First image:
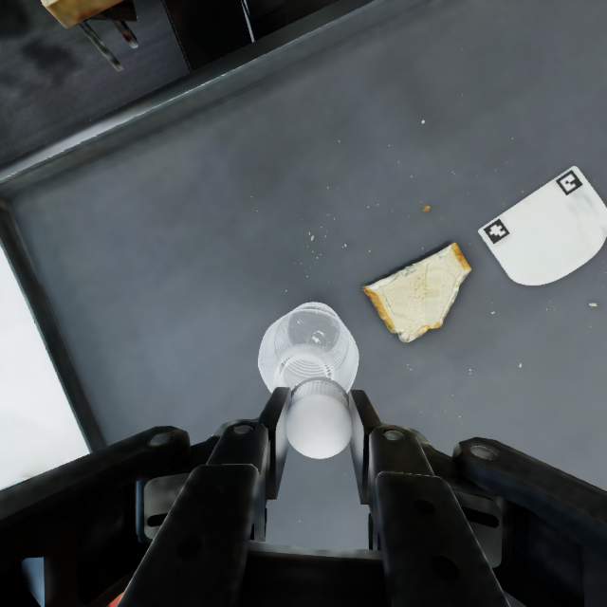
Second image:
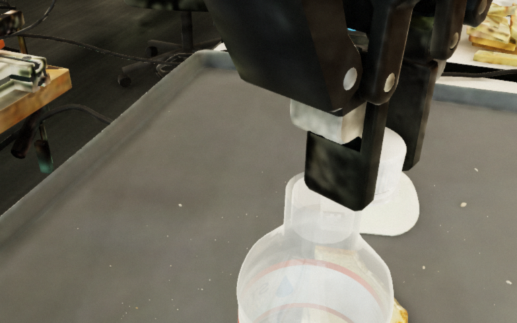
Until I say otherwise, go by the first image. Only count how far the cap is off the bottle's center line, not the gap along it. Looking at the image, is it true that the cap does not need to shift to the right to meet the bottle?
Yes

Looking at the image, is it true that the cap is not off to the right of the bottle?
No

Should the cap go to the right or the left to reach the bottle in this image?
The left

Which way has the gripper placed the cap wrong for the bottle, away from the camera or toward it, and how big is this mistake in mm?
Away from the camera, 7.4 mm.

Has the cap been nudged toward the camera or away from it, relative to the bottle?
Away from it

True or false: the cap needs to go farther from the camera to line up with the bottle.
False

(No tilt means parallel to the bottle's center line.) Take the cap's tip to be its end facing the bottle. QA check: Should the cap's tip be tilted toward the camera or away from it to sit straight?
The tip should be tilted 2° away from the camera.
